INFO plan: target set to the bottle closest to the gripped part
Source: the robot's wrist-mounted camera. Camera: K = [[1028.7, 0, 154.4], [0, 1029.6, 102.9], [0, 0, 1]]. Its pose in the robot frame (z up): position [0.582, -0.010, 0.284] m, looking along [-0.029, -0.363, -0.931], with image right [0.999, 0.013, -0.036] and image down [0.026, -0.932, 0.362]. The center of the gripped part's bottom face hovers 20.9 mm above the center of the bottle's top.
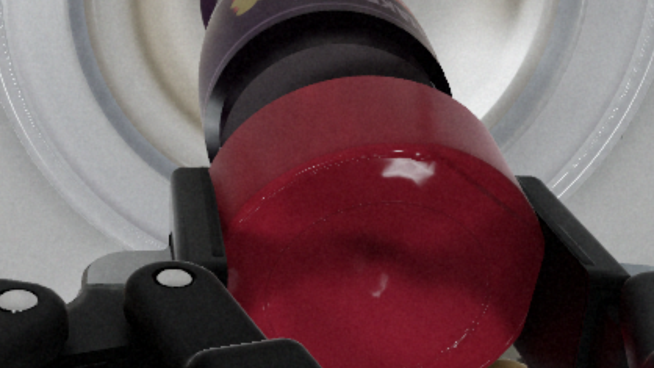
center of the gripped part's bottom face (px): x=351, y=208
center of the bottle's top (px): x=336, y=154
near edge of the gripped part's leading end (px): x=311, y=82
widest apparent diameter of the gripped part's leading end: 309 px
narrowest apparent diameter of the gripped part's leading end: 246 px
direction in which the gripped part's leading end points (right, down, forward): [-0.01, -0.50, 0.87]
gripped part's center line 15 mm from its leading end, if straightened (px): x=365, y=255
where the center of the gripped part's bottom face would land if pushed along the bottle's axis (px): x=335, y=155
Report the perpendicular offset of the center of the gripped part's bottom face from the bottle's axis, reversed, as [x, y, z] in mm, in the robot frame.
[0.3, 0.3, 0.0]
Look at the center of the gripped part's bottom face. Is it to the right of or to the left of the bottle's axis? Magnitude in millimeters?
0 mm
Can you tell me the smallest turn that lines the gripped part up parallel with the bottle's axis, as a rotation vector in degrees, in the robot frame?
[-9, -3, 0]
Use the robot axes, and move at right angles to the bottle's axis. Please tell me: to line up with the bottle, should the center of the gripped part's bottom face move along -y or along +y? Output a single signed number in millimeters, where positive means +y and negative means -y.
0
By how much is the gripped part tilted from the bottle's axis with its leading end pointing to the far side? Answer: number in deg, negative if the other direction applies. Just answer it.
-9
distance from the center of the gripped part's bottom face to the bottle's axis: 0 mm
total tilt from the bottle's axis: 9°
